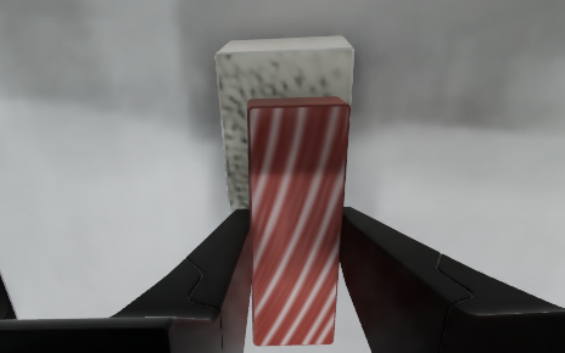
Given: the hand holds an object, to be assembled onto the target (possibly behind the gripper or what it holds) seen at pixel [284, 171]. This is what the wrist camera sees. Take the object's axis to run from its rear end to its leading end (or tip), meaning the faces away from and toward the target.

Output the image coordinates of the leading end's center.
(291, 221)

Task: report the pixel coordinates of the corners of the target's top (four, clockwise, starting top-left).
(213, 52), (356, 46), (340, 265), (232, 260)

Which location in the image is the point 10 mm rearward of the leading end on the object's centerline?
(295, 239)

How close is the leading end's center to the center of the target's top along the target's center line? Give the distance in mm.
6 mm

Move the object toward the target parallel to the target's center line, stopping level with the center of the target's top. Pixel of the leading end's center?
(291, 210)

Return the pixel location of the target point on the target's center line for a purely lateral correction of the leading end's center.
(283, 180)

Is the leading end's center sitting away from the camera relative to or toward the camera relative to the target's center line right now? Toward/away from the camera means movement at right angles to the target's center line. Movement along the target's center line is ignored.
Away

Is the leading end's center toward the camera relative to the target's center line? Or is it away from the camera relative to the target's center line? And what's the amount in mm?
Away, 14 mm

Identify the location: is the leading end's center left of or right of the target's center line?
Right

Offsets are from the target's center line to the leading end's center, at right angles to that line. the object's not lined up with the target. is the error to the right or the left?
to the right

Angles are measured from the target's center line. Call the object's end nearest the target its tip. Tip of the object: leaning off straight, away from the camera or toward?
Away

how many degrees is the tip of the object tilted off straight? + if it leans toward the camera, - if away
-6°

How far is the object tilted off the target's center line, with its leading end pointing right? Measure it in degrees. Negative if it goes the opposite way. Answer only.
-8

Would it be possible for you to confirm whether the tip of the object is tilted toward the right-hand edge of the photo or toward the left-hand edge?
It is tilted toward the left-hand edge.

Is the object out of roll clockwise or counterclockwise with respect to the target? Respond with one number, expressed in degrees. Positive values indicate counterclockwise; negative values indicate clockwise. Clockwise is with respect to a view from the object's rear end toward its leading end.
-1

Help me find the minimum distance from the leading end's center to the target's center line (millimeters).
14 mm
